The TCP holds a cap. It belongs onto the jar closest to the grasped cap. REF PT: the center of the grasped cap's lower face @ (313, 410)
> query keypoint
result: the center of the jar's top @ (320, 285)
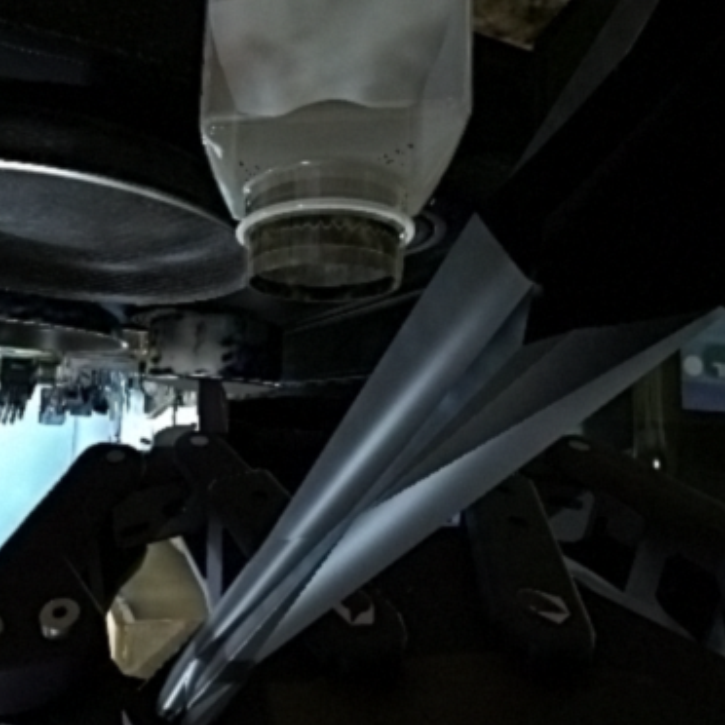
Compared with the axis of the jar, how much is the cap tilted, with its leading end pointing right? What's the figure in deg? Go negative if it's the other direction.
-0.9
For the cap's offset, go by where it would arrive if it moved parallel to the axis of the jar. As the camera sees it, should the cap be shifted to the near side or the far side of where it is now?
the far side
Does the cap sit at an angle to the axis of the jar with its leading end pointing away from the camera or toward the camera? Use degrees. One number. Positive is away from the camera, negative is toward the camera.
-11.8
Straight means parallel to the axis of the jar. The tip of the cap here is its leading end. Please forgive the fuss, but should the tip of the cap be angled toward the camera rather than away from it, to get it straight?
No
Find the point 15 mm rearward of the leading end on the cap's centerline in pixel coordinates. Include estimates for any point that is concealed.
(312, 462)
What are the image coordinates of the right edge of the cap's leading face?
(415, 415)
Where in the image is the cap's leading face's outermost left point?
(219, 407)
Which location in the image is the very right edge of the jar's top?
(401, 285)
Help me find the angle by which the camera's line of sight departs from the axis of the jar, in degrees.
75.6 degrees
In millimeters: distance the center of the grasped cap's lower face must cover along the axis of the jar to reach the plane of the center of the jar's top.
40.5 mm
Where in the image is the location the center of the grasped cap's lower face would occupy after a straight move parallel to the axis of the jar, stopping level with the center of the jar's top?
(318, 272)
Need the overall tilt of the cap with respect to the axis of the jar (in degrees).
11.9 degrees
